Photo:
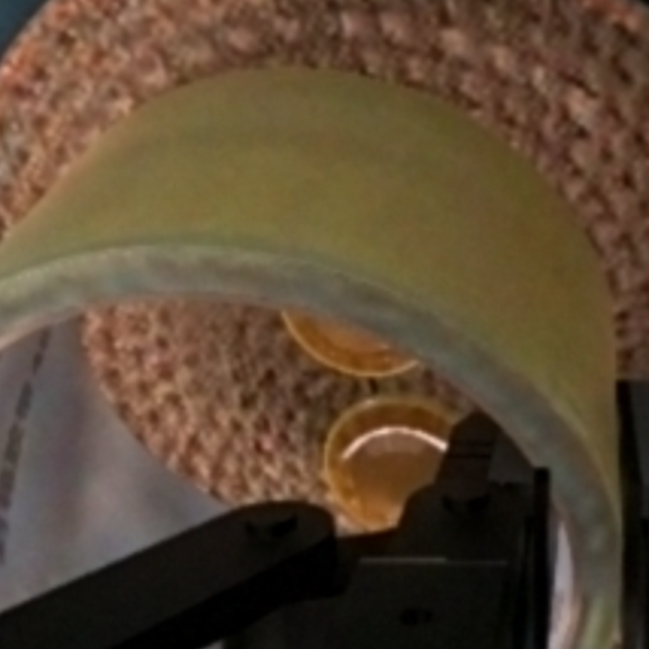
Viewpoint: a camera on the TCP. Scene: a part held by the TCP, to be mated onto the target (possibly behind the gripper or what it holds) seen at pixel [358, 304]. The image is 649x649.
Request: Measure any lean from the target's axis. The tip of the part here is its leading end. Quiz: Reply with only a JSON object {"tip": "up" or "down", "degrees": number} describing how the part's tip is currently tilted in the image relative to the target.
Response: {"tip": "up", "degrees": 8}

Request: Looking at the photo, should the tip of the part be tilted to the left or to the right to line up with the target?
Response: To the right.

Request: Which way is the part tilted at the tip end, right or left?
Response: Left
